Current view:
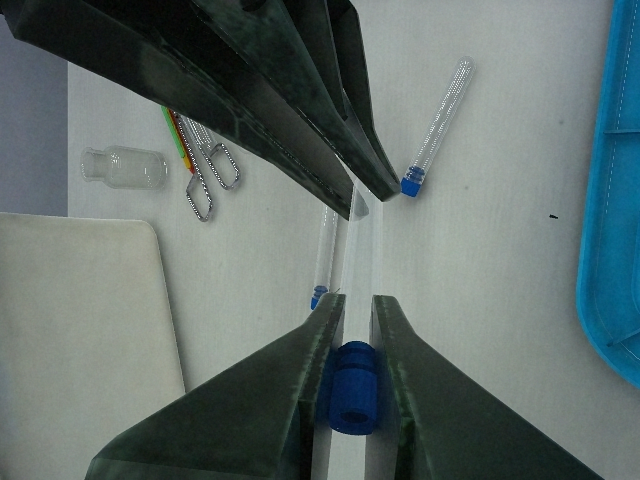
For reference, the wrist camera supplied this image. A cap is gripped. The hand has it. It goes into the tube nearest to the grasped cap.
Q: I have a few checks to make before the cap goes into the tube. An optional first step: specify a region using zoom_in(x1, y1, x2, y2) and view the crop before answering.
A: zoom_in(250, 240, 450, 440)
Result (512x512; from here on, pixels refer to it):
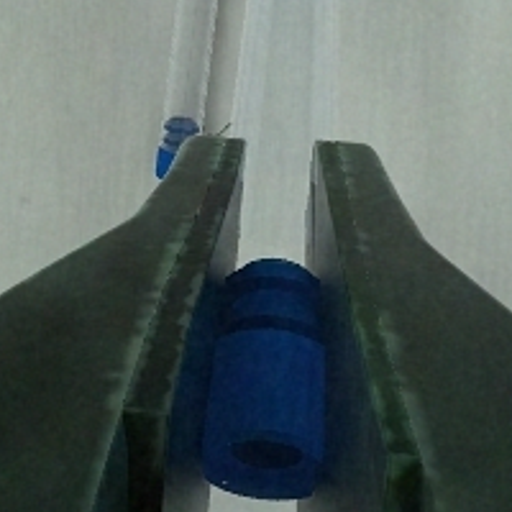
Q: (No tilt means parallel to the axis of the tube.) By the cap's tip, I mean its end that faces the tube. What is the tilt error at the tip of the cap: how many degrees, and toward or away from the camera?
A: 5° toward the camera
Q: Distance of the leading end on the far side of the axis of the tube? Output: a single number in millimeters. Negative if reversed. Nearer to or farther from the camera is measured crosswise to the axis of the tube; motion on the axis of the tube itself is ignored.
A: 0
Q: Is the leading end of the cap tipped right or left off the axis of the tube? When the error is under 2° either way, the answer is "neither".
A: neither
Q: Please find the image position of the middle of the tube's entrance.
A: (279, 207)
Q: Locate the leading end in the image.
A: (275, 282)
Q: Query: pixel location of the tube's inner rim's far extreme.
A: (276, 241)
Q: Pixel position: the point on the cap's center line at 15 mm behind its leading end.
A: (267, 434)
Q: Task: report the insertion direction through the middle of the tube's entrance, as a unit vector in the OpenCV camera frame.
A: [0.13, -0.58, 0.80]
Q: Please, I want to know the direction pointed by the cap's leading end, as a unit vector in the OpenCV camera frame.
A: [0.11, -0.65, 0.75]
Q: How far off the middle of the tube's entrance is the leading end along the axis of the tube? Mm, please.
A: 10 mm
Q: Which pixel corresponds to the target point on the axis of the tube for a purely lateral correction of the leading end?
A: (273, 285)
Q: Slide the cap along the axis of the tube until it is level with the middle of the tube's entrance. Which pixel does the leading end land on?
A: (280, 204)
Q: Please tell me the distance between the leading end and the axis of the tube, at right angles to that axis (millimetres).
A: 0 mm
